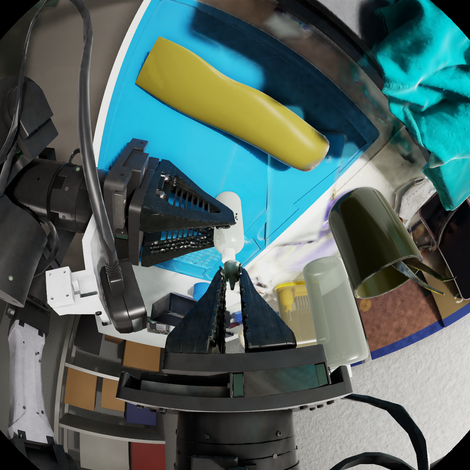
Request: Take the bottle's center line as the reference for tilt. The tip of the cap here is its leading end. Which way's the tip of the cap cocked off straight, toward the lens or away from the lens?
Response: Away
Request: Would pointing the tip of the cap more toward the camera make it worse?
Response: No
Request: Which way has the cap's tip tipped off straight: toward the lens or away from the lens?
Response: Away from the lens, by 14°.
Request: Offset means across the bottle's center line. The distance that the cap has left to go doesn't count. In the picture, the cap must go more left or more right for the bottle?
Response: More left
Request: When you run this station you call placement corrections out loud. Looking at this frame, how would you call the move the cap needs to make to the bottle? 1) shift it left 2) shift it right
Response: 1
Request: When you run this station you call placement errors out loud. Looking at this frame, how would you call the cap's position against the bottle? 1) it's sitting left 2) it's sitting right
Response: 2
